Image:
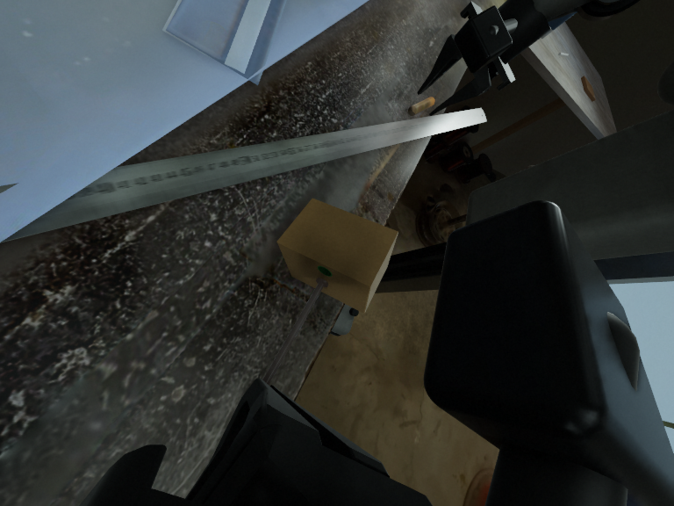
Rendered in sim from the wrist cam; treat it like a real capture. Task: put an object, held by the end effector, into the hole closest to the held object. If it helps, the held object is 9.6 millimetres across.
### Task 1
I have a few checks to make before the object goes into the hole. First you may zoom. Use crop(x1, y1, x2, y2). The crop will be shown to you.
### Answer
crop(260, 230, 360, 330)
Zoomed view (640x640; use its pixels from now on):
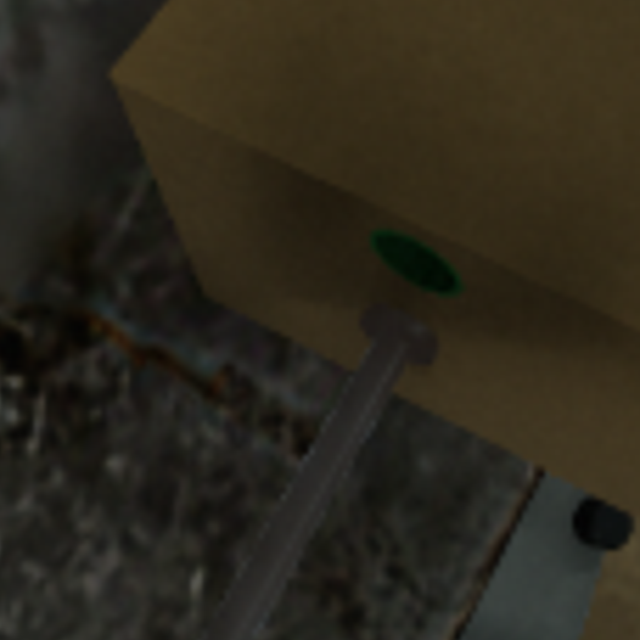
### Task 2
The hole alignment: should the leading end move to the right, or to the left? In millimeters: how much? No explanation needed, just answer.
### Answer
2.7 mm left
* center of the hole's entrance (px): [415, 263]
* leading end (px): [407, 322]
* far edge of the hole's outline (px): [407, 277]
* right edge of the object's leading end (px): [444, 343]
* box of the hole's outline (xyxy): [375, 233, 456, 292]
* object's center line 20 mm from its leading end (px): [319, 477]
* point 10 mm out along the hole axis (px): [369, 335]
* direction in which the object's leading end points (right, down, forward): [0.43, -0.76, 0.49]
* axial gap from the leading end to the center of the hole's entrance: 5.2 mm
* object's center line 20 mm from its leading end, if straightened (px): [311, 474]
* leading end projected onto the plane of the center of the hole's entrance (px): [430, 285]
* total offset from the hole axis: 4.3 mm
